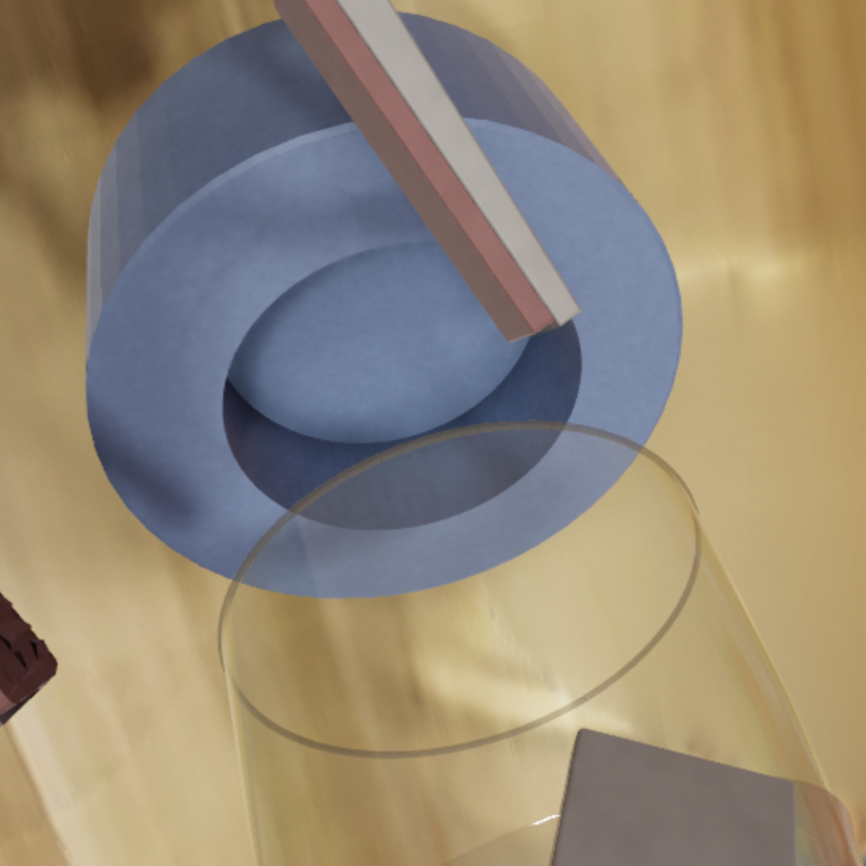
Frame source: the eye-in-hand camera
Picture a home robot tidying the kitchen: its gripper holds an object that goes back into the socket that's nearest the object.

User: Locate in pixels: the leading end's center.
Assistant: x=475, y=609

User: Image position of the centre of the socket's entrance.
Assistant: x=411, y=401

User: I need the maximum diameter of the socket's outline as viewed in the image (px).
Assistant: 366

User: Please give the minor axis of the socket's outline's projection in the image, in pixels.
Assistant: 279

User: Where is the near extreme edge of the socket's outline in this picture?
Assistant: x=360, y=251

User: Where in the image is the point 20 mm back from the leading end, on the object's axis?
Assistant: x=510, y=719

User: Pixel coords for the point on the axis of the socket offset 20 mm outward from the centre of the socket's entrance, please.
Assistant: x=433, y=463

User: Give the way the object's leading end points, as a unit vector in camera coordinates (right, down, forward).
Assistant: [-0.31, -0.65, 0.69]

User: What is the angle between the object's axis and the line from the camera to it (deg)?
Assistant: 52.3

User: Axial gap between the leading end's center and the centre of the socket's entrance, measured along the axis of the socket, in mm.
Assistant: 70.9 mm

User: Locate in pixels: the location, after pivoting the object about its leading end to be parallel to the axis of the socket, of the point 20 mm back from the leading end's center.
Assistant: x=512, y=718

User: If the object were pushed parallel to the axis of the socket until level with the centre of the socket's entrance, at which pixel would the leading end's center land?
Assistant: x=383, y=340

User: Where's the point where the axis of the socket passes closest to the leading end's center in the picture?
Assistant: x=504, y=667

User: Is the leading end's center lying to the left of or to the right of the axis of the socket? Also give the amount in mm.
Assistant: 1.4 mm left

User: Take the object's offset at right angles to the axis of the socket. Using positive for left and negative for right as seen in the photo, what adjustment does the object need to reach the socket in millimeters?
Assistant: -1.4 mm

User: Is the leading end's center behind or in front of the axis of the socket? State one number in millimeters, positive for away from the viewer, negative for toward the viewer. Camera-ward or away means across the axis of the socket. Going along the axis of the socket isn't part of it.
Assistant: -17.2

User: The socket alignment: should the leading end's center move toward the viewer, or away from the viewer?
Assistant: Away
